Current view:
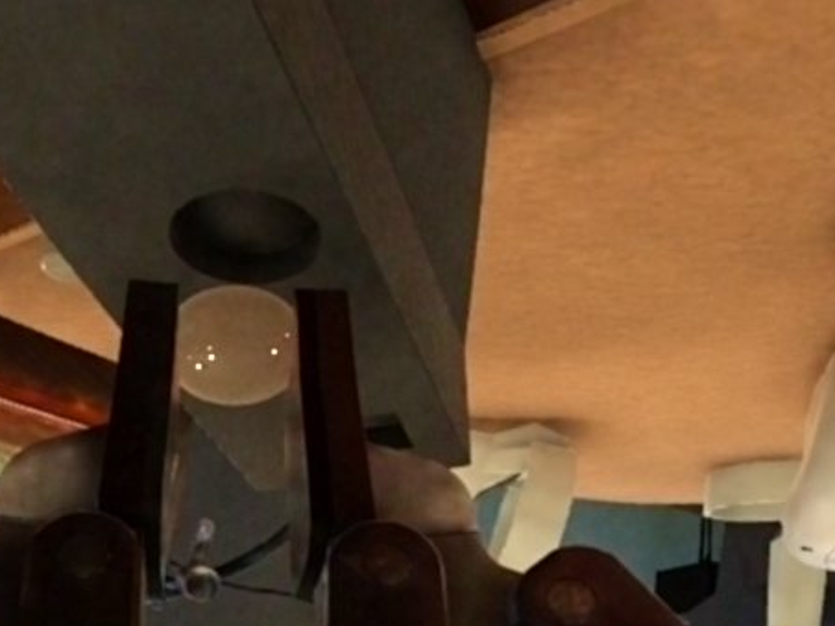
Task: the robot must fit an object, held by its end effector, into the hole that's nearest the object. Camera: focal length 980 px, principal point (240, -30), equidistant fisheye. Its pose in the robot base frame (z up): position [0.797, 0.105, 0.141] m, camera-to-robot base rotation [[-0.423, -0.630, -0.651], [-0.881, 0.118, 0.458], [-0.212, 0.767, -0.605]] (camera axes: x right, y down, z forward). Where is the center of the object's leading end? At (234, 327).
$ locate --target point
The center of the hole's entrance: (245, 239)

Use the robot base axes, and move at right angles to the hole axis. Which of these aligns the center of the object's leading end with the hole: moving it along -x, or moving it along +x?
+x

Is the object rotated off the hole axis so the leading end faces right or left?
Left

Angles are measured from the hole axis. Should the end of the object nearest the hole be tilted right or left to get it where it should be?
right

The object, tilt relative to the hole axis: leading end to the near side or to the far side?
Far side

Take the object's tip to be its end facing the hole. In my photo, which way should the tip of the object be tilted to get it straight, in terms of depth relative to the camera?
Toward the camera

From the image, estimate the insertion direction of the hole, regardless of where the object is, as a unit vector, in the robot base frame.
[-0.21, 0.22, -0.95]

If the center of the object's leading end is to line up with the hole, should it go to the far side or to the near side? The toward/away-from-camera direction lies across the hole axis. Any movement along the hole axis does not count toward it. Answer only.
Near side

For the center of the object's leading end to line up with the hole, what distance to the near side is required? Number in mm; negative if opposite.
4.0

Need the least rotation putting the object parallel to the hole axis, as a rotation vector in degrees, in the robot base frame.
[-10, -11, -1]

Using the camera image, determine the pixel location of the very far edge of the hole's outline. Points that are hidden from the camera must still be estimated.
(239, 284)

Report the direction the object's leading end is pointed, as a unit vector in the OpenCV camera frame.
[0.01, -0.35, 0.93]

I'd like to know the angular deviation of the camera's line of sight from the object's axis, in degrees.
42 deg

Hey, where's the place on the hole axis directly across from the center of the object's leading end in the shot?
(236, 311)

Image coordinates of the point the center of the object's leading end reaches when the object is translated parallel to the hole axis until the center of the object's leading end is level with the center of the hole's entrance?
(243, 256)

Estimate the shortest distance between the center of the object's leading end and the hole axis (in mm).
4.0 mm
